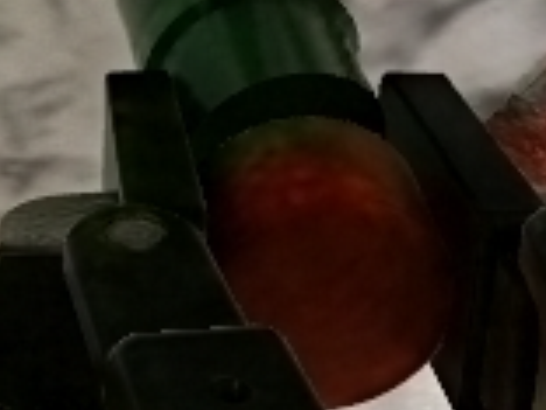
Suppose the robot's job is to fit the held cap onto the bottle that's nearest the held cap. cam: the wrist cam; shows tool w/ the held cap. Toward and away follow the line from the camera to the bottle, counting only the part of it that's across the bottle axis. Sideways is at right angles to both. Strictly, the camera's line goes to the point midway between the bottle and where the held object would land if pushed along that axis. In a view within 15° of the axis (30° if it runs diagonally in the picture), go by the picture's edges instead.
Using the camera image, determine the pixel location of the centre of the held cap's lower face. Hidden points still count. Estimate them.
(295, 221)
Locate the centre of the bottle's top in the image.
(285, 151)
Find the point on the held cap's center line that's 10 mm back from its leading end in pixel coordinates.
(314, 280)
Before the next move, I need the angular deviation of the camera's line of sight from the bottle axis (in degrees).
48
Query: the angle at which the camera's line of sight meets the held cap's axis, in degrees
37
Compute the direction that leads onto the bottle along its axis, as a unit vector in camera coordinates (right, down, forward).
[-0.14, -0.64, 0.76]
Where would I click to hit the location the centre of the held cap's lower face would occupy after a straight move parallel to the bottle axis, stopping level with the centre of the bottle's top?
(270, 158)
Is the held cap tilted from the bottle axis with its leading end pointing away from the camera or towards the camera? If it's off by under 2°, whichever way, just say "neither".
Away
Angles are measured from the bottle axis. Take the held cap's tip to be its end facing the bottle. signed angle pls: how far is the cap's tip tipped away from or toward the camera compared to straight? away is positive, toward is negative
+14°
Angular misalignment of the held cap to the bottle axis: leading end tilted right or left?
Right
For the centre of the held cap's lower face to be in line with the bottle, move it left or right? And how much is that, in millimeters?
1.7 mm right
